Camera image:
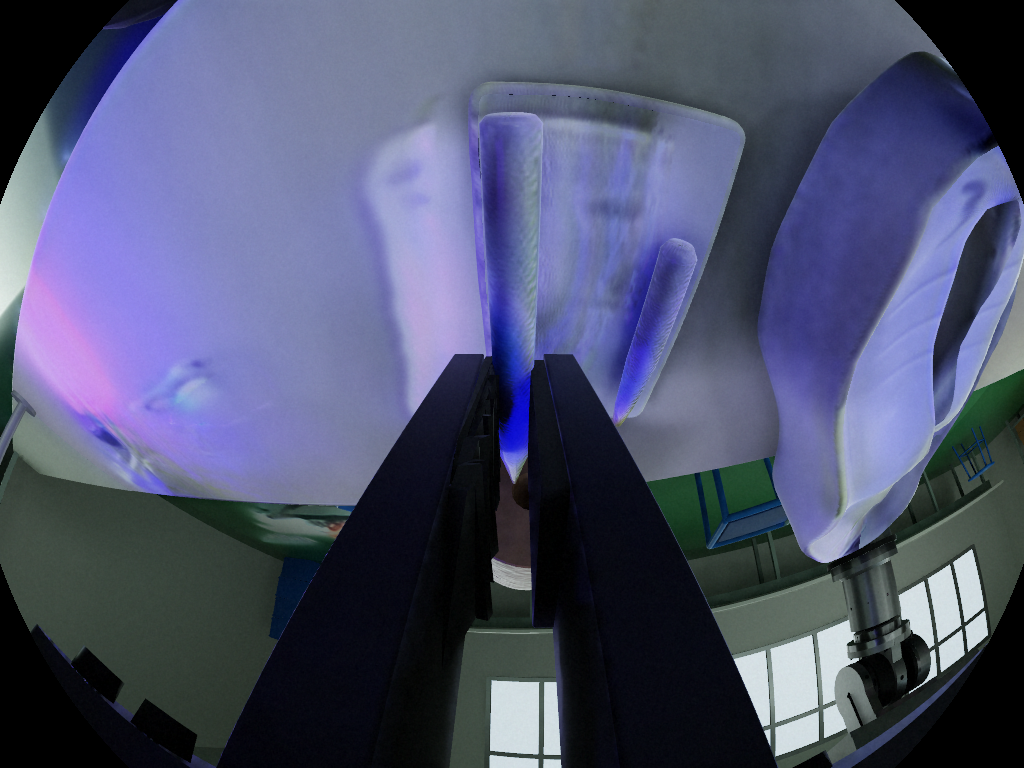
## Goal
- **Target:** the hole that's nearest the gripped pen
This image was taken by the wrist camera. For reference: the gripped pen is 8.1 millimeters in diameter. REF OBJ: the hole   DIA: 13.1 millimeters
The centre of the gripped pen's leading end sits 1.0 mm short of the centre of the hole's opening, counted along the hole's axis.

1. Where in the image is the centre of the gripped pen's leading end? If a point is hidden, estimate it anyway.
[514, 482]

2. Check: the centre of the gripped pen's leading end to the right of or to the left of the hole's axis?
Left

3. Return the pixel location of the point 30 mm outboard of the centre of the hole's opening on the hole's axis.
[539, 442]

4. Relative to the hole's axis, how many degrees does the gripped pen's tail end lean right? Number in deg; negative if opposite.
-1

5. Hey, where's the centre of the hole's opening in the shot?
[532, 490]

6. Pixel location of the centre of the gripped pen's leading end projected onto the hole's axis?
[533, 489]

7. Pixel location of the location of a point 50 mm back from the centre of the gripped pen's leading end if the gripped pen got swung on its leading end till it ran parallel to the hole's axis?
[517, 378]

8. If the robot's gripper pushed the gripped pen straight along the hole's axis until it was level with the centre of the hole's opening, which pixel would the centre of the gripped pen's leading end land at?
[514, 483]

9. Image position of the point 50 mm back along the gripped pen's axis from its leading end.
[513, 374]

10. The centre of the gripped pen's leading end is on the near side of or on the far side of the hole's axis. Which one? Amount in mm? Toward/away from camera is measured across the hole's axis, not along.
Far side, 2.0 mm

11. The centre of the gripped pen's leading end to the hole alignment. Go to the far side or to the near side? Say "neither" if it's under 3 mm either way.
neither

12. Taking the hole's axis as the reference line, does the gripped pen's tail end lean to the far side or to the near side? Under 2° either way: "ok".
ok

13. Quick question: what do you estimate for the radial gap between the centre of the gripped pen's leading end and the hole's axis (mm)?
6.4 mm

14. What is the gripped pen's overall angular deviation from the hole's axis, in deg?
2°
